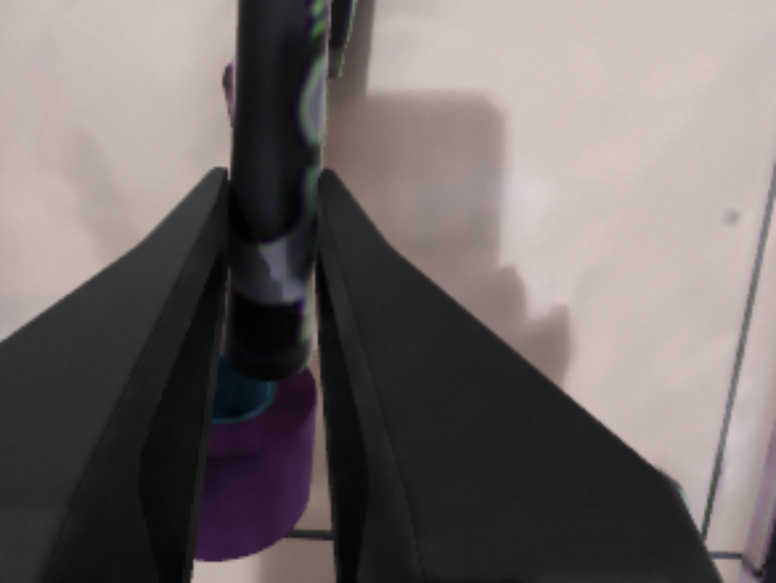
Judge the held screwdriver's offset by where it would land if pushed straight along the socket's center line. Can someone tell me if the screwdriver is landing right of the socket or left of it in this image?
It's landing right of it.
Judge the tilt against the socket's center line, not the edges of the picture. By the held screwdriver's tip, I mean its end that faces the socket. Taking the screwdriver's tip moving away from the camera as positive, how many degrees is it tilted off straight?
9°
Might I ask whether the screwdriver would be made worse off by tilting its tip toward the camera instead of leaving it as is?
No
